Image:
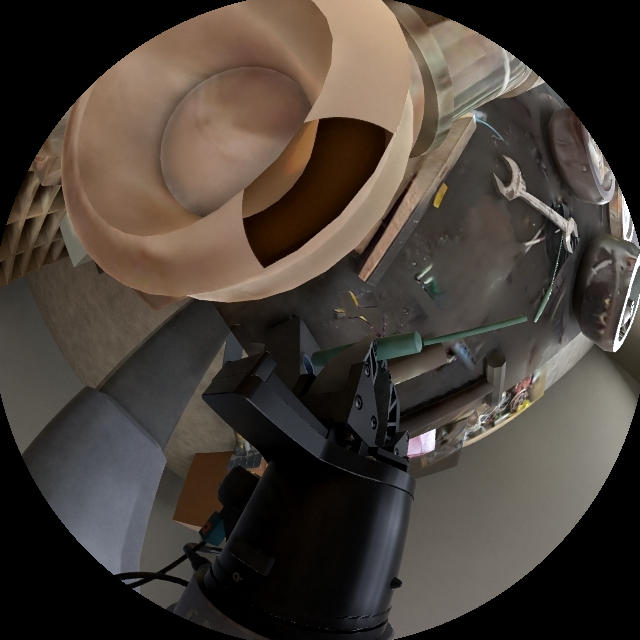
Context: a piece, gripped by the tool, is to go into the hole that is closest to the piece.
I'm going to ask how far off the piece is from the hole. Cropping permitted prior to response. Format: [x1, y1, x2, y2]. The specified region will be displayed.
[260, 320, 360, 420]
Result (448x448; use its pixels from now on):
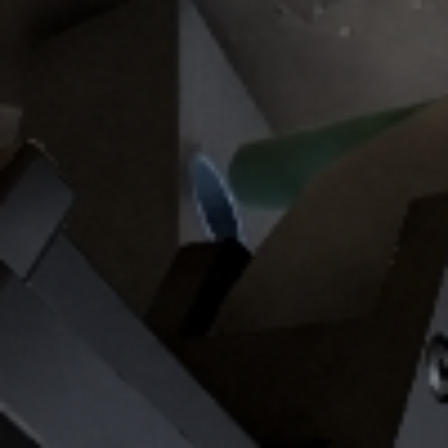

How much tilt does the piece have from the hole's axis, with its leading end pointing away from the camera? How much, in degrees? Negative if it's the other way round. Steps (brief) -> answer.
If it were straight, the piece would be seen about 75° from end-on
It's seen about 48° from end-on
Its tail end leans 75 - 48 = 27° toward the camera, so its leading end points away from the camera
Final answer: 27

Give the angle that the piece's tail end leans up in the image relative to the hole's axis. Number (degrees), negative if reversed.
-10
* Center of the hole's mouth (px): [217, 209]
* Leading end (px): [242, 178]
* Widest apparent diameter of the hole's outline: 101 px
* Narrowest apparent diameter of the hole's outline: 30 px
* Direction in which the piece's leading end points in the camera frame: [-0.75, 0.23, 0.62]
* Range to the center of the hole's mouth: 20.1 cm
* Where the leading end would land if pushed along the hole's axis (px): [206, 192]
